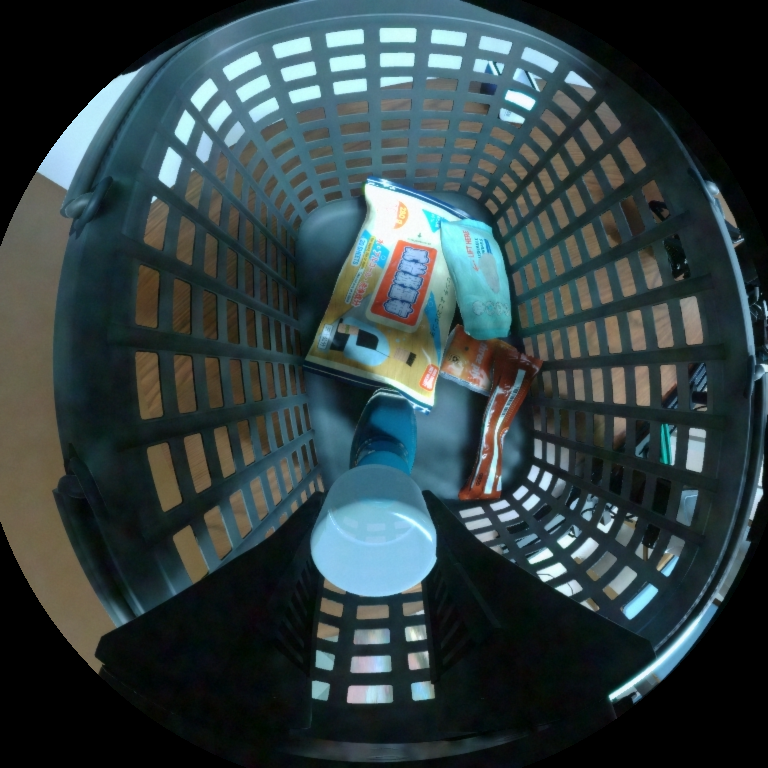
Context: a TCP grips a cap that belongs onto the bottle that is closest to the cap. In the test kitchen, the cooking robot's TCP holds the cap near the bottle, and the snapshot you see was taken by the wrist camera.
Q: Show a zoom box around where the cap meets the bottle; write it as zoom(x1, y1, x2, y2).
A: zoom(300, 410, 480, 590)
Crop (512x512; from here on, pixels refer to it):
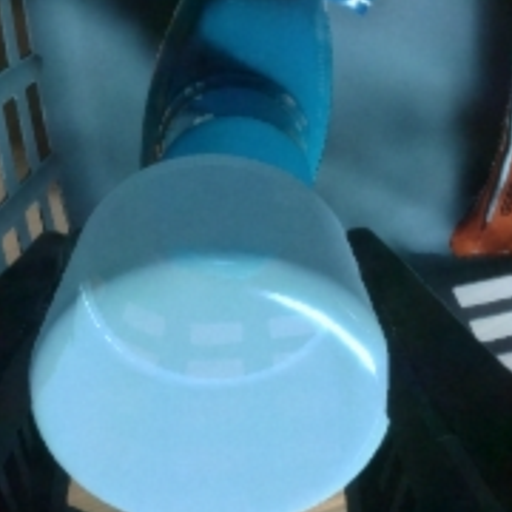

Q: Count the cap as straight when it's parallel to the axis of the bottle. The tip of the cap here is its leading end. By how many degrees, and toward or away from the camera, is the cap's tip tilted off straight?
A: 2 degrees, toward the camera.

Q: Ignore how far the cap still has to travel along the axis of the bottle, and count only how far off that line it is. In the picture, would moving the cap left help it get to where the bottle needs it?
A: No

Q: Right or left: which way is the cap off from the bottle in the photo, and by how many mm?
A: Left, 2.4 mm

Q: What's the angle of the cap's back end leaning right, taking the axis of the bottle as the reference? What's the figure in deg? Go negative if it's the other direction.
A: 1

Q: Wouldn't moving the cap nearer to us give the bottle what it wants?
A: No

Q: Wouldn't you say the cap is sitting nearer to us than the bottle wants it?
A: Yes

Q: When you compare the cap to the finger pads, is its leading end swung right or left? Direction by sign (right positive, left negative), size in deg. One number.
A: 1
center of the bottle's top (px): [233, 193]
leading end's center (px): [213, 279]
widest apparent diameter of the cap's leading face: 276 px
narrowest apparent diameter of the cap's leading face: 236 px
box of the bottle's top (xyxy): [154, 118, 313, 264]
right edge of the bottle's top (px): [314, 195]
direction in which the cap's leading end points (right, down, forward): [-0.02, -0.05, 1.00]
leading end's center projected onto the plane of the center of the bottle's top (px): [219, 182]
